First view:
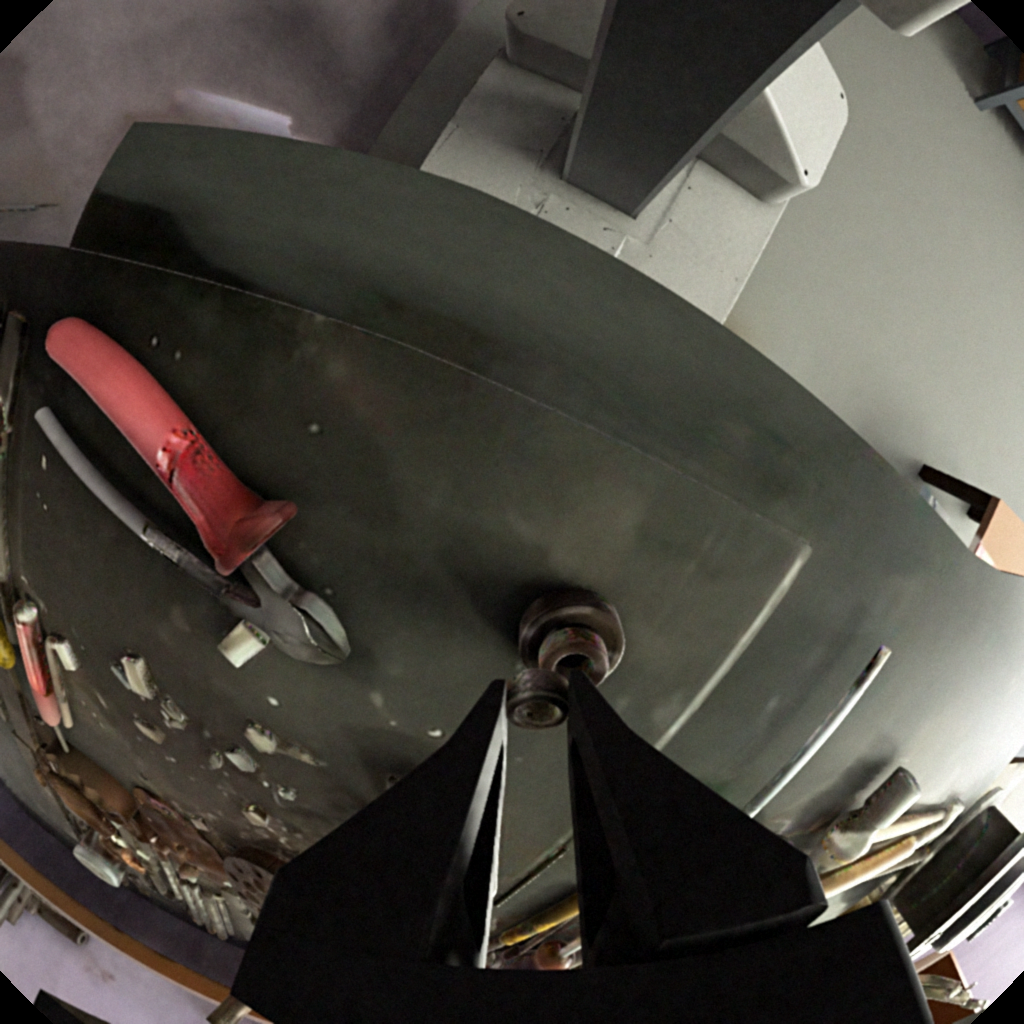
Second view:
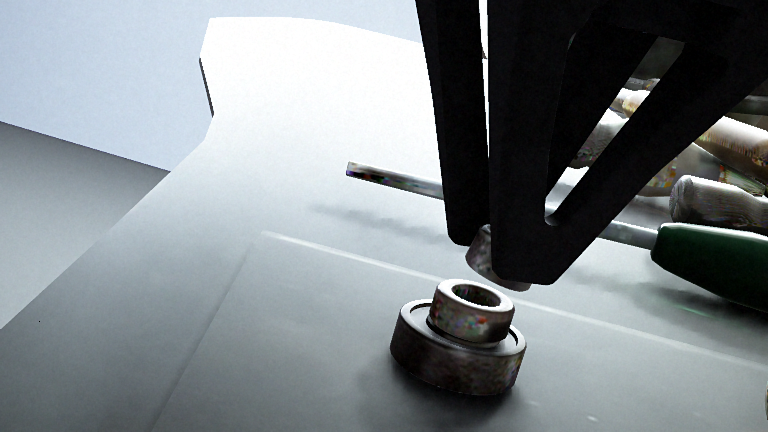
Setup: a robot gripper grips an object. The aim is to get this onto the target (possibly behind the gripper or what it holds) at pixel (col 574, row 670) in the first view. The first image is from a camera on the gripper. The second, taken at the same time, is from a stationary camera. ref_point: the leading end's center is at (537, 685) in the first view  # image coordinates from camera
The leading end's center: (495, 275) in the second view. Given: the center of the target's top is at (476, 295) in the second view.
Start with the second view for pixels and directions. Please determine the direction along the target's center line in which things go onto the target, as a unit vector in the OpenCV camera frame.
[-0.25, 0.92, 0.30]

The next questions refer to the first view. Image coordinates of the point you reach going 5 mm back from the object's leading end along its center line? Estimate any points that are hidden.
(537, 702)

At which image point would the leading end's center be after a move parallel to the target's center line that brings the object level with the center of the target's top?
(536, 663)

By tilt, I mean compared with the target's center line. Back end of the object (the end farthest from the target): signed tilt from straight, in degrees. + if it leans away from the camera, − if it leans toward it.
11°

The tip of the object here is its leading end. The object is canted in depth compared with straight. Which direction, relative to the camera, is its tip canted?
Toward the camera

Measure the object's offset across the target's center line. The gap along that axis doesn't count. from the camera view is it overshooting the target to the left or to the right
to the left

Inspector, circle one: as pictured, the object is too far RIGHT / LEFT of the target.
Left

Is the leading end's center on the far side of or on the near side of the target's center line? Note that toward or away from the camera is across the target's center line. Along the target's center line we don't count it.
near side

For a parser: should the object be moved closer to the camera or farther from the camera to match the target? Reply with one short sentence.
It should be moved farther from the camera.

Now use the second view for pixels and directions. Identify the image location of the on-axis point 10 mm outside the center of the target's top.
(488, 255)

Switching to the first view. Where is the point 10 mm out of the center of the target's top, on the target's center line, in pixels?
(577, 695)

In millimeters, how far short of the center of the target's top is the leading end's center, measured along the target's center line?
9 mm

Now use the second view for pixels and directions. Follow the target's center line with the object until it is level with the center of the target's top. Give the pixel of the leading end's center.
(483, 313)
